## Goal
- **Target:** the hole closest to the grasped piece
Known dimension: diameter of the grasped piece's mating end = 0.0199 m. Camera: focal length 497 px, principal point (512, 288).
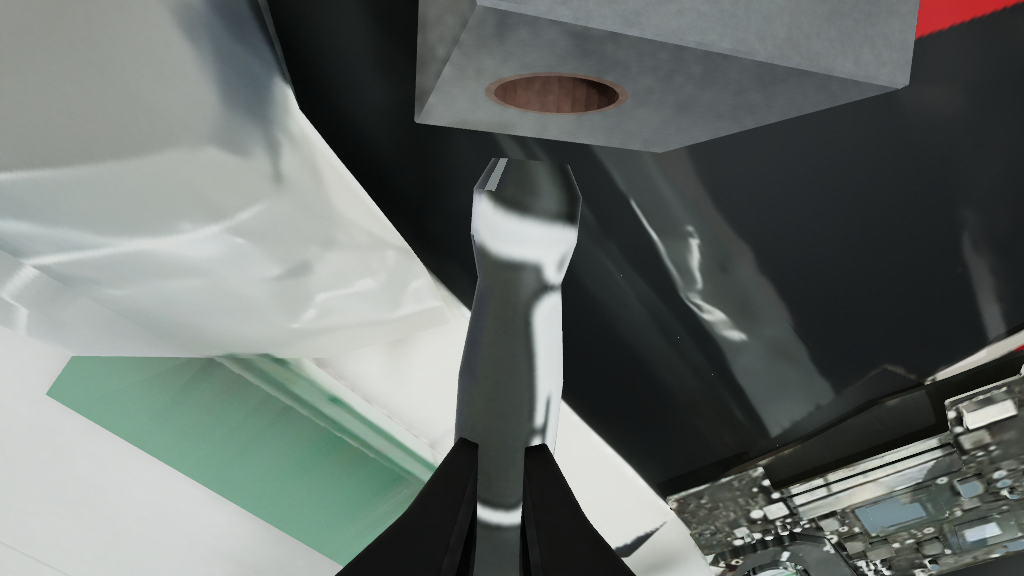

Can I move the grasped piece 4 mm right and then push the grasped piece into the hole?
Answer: No. Tilt the grasped piece's tail end 2° right and 7° toward the camera, pivoting on its leading end. Then make that move, and slide it straight in.
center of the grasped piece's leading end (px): (530, 161)
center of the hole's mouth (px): (555, 96)
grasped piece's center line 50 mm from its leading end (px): (507, 413)
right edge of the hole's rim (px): (618, 99)
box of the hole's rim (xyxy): [494, 75, 618, 112]
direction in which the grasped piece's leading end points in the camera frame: [0.09, -0.97, -0.21]
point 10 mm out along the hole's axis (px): (552, 153)
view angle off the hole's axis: 74°
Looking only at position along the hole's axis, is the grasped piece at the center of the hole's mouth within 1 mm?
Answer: no
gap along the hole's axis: 12 mm
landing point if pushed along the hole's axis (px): (534, 95)
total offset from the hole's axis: 4 mm
